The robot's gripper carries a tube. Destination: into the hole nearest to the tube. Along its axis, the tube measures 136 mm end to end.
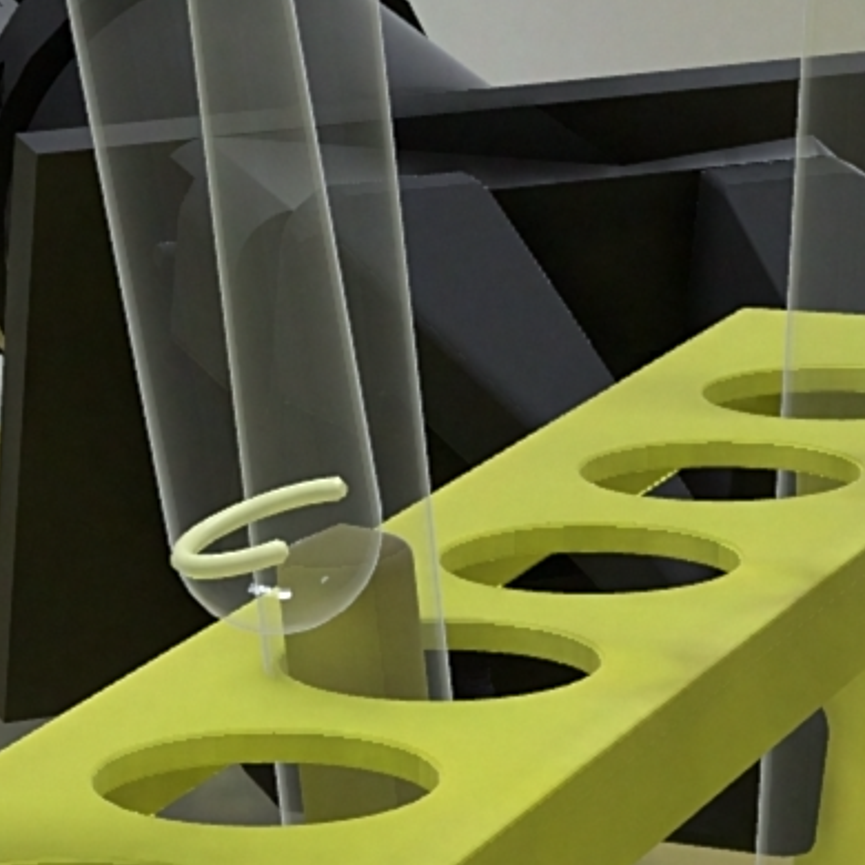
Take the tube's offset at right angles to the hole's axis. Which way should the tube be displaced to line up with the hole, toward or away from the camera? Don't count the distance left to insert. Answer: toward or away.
toward
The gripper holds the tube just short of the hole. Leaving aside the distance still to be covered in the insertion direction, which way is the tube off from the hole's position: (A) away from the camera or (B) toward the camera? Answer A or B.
A
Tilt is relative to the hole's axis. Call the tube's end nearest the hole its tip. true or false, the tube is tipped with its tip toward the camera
false
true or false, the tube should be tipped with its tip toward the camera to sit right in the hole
true
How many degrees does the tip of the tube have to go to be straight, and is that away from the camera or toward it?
8.1°, toward the camera
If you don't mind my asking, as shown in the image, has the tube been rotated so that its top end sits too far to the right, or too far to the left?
Its top end sits 9.3° too far to the left.
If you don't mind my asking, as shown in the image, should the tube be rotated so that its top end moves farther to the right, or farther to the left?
Its top end should move 9.3° farther to the right.
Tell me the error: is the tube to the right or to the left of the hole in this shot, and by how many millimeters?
To the right, 1.9 millimeters
